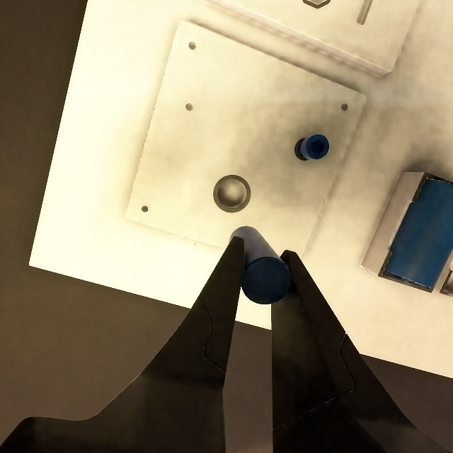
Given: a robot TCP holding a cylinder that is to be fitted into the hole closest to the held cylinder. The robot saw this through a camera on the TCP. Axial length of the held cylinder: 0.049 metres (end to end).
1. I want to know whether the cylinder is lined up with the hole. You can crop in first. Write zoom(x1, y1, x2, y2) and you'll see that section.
zoom(180, 160, 320, 300)
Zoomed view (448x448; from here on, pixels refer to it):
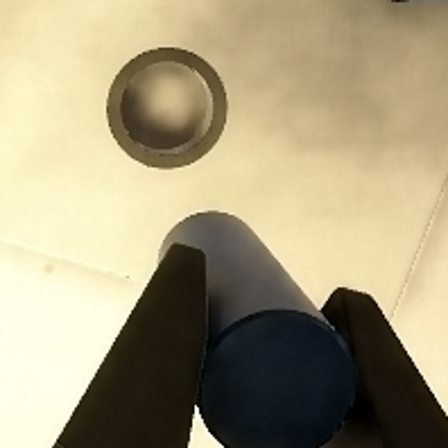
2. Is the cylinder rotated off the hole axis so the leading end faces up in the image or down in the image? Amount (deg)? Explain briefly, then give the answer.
Leading end at [210, 262]
30 mm back along its center line: [244, 326]
If it were straight, that would be at [247, 328]
The difference has a component of 2.1 px up in the image
At about 8.03 px/mm, that's 2.1 / 8.03 = 0.3 mm
Its rear end leans asin(0.3 / 30) = 1° that way, so its leading end points down in the image
So: Down, 1°
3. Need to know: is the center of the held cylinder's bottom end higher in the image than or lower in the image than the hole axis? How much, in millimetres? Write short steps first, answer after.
Leading end at [210, 262], hole at [167, 109]
Gap along the axis ≈ 35.1 mm
Pushed straight in, it lands at [182, 214]
Its miss has a component of 105.3 px down in the image
Scale that way ≈ 5.35 px/mm
Offset = 105.3 / 5.35 = 19.7 mm
So: Lower, 19.7 mm
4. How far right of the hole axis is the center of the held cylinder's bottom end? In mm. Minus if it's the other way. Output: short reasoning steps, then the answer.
Leading end at [210, 262], hole at [167, 109]
Gap along the axis ≈ 35.1 mm
Pushed straight in, it lands at [182, 214]
Its miss has a component of 15.6 px right
Scale that way ≈ 5.37 px/mm
Offset = 15.6 / 5.37 = 2.9 mm
So: 2.9
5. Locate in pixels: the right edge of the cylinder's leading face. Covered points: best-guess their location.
[263, 261]
